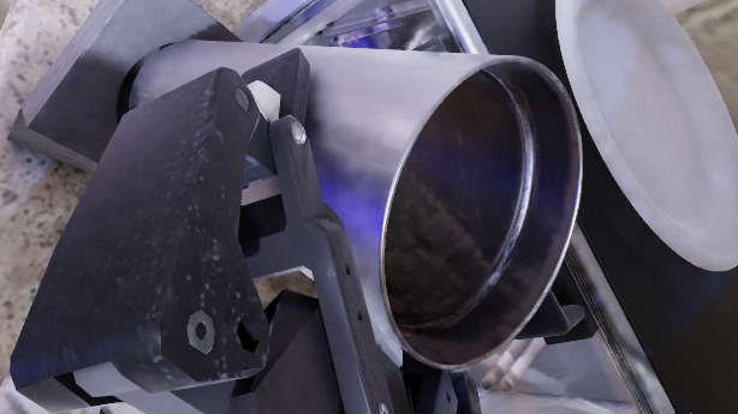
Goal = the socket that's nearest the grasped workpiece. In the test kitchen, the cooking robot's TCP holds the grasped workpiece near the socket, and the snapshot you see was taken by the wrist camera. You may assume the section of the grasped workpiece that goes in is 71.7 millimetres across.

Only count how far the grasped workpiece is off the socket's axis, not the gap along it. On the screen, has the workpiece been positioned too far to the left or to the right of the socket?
It has been positioned too far to the right.

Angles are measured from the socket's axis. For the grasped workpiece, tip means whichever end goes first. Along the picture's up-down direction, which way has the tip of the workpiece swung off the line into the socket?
Downward

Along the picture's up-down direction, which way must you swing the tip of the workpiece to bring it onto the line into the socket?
Upward

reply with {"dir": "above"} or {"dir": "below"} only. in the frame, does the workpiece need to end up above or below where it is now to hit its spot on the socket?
{"dir": "below"}

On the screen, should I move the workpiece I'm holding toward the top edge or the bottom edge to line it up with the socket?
bottom

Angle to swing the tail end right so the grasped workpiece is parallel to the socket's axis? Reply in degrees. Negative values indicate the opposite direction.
-4

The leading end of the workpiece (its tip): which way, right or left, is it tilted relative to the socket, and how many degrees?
Left, 4°
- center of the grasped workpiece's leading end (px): (192, 104)
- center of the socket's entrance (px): (182, 105)
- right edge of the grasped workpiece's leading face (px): (248, 94)
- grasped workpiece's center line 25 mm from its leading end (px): (212, 111)
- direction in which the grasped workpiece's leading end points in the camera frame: [-0.55, -0.14, 0.82]
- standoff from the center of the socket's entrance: 10.9 mm
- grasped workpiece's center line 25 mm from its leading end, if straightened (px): (209, 118)
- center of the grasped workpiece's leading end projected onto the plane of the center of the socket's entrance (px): (185, 99)
